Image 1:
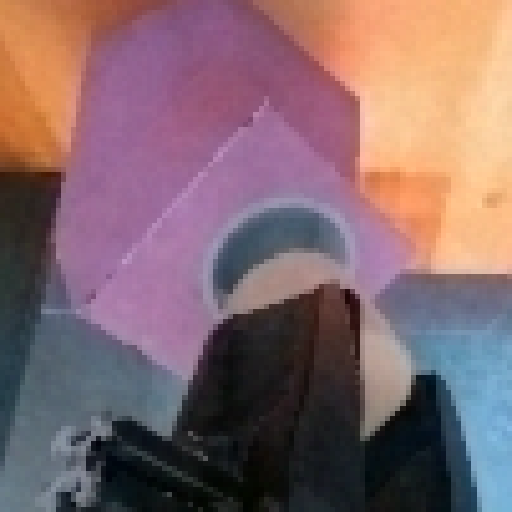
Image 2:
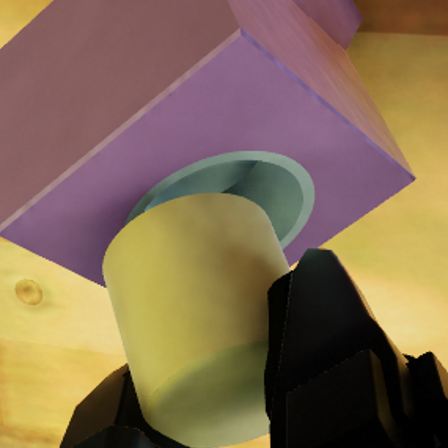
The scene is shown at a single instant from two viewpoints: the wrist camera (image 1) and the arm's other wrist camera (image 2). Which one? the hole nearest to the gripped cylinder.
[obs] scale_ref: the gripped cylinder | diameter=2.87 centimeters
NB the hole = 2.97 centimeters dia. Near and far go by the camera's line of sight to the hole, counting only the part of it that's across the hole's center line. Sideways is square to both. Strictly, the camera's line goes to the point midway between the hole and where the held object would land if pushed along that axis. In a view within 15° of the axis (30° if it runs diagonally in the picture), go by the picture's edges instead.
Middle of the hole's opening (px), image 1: (282, 272)
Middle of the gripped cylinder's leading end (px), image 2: (187, 253)
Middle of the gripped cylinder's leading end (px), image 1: (291, 312)
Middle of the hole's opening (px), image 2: (218, 222)
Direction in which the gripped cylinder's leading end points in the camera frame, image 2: [-0.23, -0.77, 0.60]
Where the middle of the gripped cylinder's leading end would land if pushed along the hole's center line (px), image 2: (179, 230)
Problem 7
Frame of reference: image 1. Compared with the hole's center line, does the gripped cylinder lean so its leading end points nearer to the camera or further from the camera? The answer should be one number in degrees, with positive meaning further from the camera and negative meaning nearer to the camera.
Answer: -1
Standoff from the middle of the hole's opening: 0.5 cm
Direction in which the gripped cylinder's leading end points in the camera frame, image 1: [-0.41, -0.56, 0.72]
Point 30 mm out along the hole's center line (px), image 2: (277, 370)
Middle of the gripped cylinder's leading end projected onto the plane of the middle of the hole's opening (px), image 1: (283, 301)
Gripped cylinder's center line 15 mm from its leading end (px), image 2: (213, 325)
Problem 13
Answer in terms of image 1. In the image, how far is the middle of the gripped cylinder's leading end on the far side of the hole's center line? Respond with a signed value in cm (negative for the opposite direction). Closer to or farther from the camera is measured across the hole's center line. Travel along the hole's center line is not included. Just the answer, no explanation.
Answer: 0.6
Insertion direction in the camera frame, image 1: [-0.42, -0.54, 0.73]
